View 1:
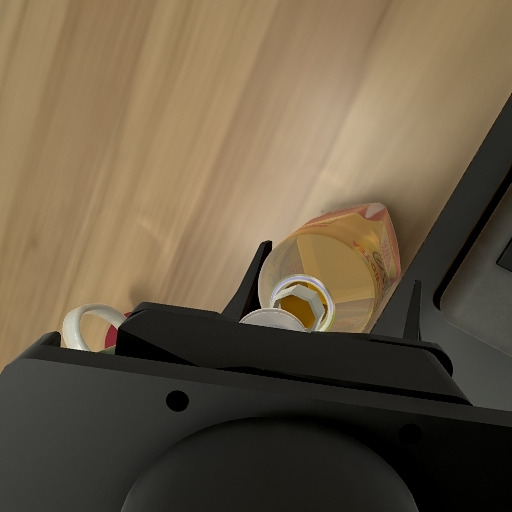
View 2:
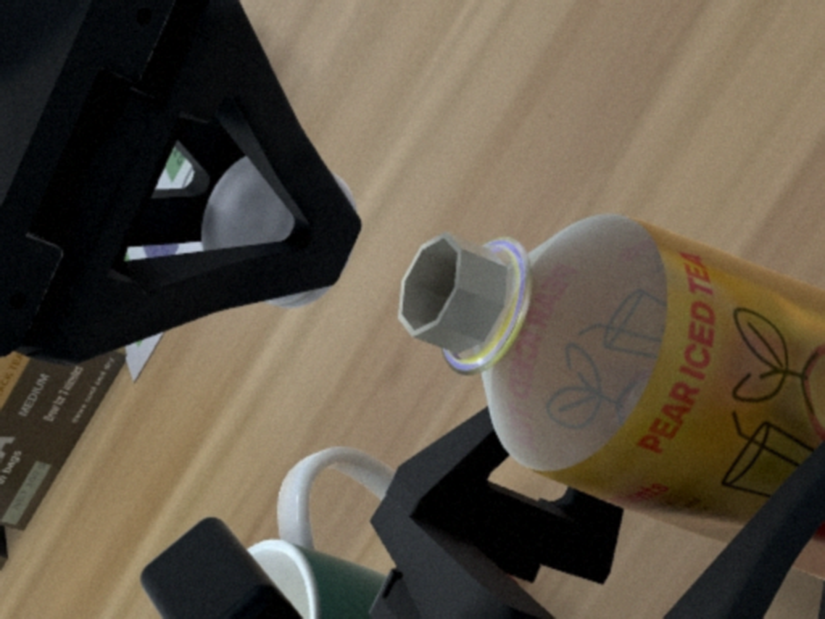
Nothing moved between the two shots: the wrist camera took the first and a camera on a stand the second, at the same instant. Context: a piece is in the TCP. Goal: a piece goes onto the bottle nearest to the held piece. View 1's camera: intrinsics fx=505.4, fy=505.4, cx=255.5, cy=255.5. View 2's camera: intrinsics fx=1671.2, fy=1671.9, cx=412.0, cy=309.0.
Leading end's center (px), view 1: (270, 344)
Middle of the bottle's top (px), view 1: (292, 317)
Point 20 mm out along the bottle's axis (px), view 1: (279, 332)
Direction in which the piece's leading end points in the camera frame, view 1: [0.03, -0.21, 0.98]
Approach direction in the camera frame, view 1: [0.34, -0.19, 0.92]
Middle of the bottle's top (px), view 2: (429, 284)
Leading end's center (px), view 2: (302, 238)
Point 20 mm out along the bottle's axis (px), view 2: (352, 254)
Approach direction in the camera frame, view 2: [0.81, 0.31, 0.50]
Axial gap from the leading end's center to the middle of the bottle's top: 32.2 mm
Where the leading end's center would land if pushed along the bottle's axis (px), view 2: (428, 287)
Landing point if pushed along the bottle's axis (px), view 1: (292, 318)
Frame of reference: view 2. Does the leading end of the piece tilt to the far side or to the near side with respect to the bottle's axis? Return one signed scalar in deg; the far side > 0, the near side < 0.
18
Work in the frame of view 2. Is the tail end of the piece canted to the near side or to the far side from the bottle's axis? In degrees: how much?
18° to the near side
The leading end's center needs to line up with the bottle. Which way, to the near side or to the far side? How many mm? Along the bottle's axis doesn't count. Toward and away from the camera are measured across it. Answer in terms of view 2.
0.3 mm to the far side
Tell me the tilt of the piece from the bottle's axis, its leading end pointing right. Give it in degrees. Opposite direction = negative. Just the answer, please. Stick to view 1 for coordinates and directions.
-18
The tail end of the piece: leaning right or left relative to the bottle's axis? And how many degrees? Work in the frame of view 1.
18° right
